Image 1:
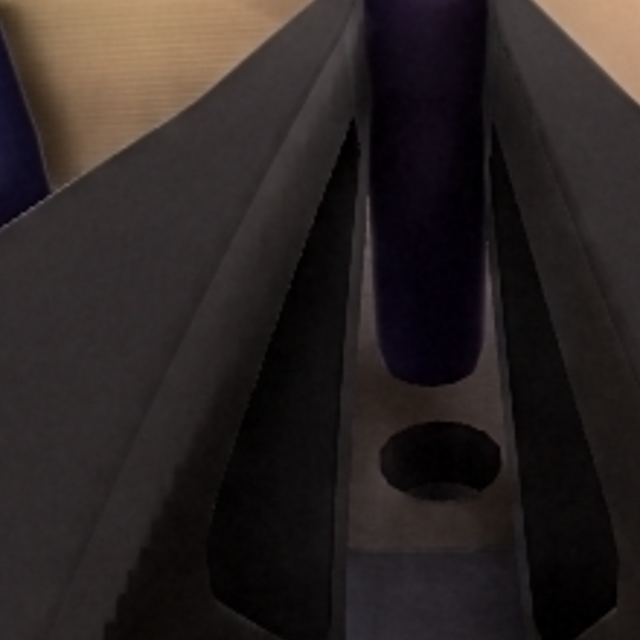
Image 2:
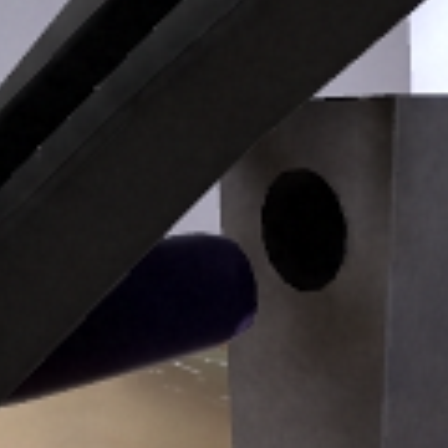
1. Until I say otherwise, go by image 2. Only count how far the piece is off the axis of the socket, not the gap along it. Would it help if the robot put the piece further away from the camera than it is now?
No
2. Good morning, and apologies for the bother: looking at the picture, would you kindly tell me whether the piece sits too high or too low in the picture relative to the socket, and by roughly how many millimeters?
Too low, by 4.5 mm
